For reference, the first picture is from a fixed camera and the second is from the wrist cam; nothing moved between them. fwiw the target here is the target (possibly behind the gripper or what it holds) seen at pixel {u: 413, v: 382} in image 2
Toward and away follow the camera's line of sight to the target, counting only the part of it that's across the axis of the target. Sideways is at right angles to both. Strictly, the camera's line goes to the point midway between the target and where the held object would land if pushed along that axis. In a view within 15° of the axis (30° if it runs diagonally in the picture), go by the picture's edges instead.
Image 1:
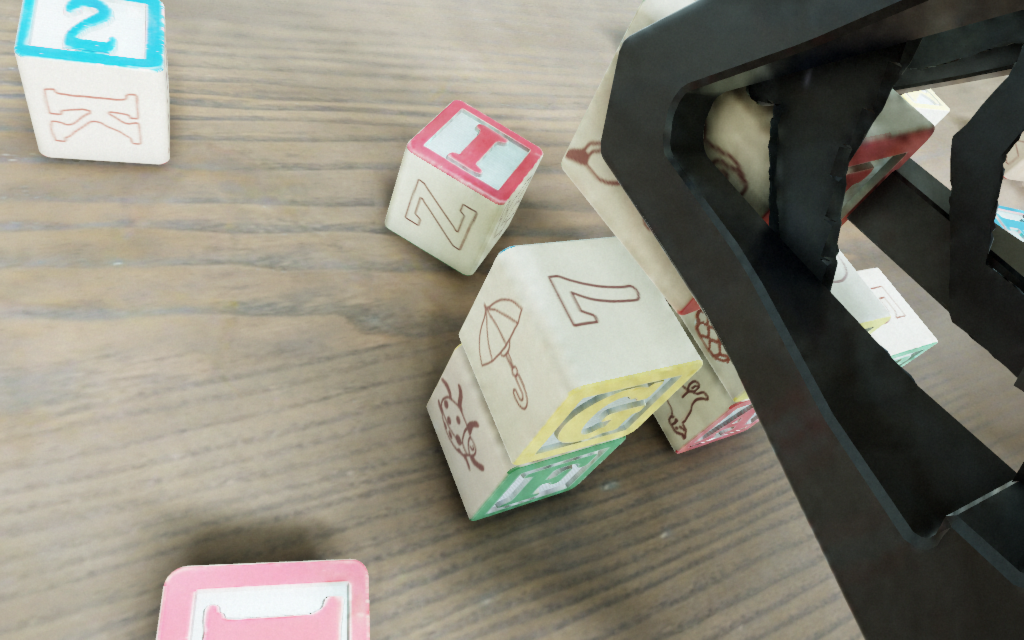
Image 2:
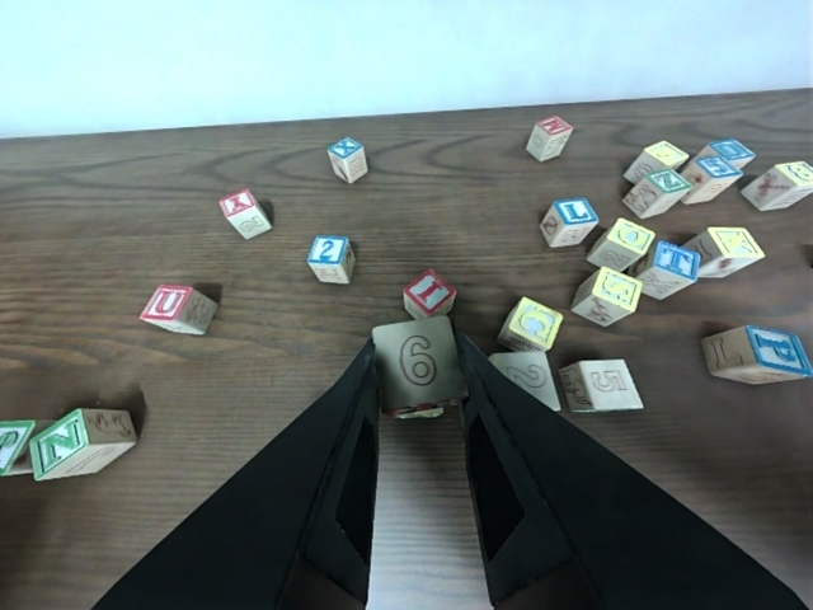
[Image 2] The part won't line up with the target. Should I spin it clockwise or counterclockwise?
Spin it 9° clockwise.
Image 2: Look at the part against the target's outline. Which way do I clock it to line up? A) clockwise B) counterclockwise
A
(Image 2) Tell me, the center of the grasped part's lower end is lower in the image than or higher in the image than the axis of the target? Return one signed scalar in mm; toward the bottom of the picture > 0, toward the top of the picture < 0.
0
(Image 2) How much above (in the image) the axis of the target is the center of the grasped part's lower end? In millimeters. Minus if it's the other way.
0
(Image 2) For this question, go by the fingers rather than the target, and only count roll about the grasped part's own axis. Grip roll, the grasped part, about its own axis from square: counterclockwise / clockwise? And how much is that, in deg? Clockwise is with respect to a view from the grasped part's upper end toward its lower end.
Counterclockwise, 8°
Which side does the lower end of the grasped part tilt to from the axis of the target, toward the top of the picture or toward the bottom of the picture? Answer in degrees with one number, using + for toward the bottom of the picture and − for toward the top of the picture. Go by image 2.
1
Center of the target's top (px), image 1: (605, 303)
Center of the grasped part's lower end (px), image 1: (677, 223)
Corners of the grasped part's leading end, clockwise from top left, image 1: (556, 170), (680, 149), (793, 274), (674, 320)
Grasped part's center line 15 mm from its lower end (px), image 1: (732, 149)
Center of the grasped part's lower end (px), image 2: (417, 376)
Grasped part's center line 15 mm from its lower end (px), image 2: (417, 368)
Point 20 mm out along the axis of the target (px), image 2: (412, 375)
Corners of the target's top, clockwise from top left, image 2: (386, 354), (438, 354), (442, 413), (385, 414)
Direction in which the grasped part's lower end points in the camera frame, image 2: [0.04, 0.46, 0.89]
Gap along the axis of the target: 21 mm
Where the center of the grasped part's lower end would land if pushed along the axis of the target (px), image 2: (417, 383)
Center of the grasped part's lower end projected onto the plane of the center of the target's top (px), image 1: (616, 303)
